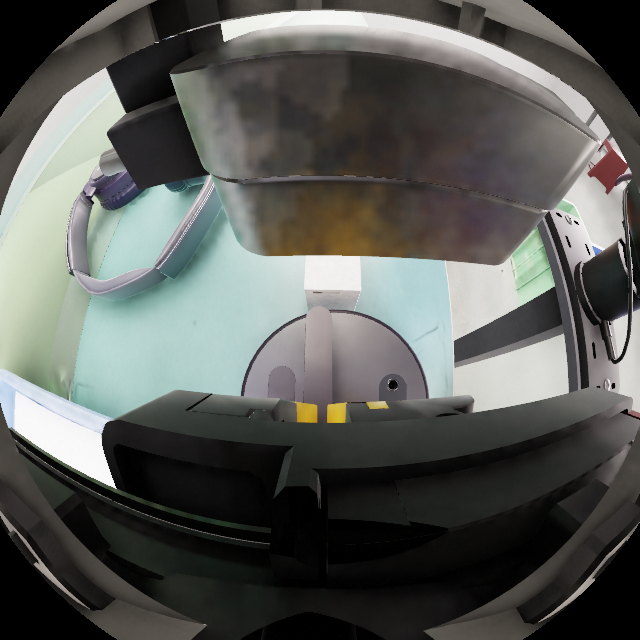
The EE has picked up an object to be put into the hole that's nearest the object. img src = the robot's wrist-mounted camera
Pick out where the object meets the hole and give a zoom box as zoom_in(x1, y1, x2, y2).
zoom_in(230, 250, 370, 390)
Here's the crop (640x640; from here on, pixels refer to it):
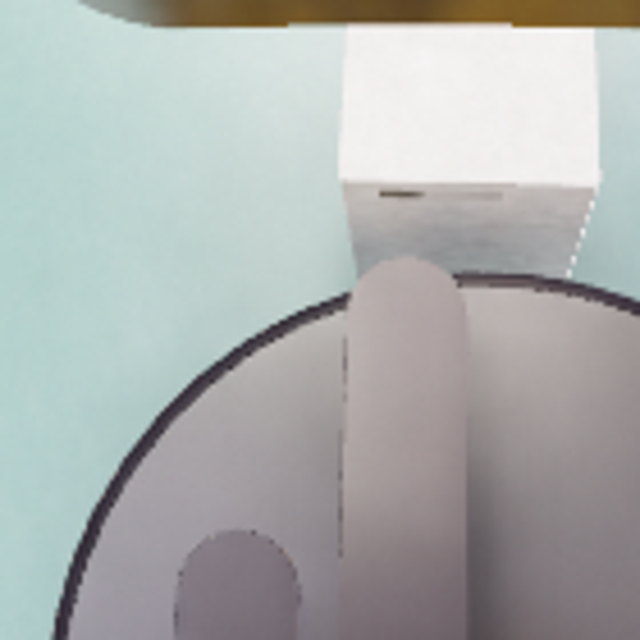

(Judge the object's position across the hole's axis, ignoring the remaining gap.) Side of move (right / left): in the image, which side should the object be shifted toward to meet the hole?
Right

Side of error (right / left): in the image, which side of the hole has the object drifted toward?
Left

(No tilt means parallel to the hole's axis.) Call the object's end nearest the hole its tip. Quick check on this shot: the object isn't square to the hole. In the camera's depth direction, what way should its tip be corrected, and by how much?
Toward the camera, 5°

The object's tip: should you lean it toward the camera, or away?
toward

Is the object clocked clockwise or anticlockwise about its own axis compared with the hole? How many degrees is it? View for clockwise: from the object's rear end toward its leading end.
clockwise, 3°

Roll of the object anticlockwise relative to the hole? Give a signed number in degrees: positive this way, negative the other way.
-3

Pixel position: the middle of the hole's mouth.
[440, 195]

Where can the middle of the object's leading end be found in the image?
[407, 260]

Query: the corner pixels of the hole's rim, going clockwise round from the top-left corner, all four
[378, 189], [503, 192], [502, 200], [379, 197]

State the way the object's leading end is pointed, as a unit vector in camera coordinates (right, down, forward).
[0.01, -0.93, 0.37]

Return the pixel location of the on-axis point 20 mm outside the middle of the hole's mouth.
[437, 376]

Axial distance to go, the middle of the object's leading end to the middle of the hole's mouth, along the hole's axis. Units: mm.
7.4 mm

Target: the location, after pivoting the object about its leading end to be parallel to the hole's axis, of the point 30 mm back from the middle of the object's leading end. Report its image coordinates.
[398, 546]
